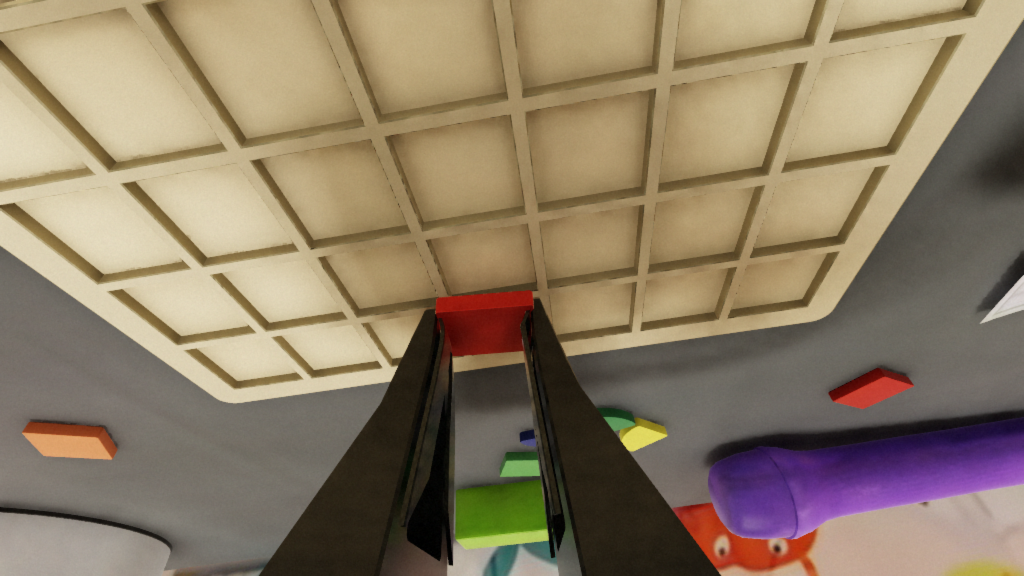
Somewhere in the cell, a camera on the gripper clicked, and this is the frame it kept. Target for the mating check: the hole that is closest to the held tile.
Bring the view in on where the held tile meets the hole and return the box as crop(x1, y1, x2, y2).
crop(380, 190, 610, 420)
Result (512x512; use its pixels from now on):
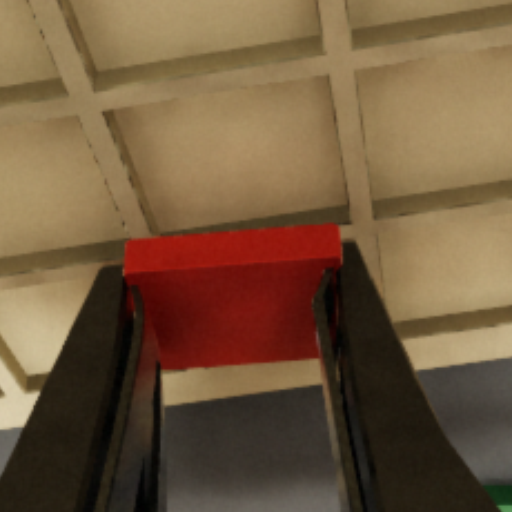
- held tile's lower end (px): (242, 285)
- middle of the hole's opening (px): (236, 171)
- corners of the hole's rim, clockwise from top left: (103, 111), (328, 75), (351, 223), (159, 252)
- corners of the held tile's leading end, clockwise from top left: (123, 237), (339, 220), (343, 325), (160, 339)
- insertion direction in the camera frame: [-0.07, -0.75, 0.66]
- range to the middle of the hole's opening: 12.4 cm
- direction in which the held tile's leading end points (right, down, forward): [-0.05, -0.82, 0.58]
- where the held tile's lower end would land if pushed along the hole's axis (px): (239, 224)
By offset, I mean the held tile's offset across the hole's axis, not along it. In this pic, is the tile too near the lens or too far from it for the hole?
Too far
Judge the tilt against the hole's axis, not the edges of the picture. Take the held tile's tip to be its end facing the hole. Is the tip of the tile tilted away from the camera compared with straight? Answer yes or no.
no
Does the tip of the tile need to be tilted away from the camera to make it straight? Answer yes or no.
yes
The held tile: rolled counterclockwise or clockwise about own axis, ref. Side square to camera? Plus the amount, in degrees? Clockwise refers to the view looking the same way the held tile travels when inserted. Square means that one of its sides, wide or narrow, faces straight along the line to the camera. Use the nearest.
5.2° counterclockwise
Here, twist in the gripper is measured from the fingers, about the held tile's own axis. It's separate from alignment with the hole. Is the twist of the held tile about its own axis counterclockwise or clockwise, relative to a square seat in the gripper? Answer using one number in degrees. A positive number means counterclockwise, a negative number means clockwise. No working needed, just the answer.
1.2
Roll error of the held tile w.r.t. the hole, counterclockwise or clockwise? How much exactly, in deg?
4.3° clockwise
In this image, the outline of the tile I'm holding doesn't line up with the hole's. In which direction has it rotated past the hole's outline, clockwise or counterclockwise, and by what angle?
Clockwise, 4.3°.
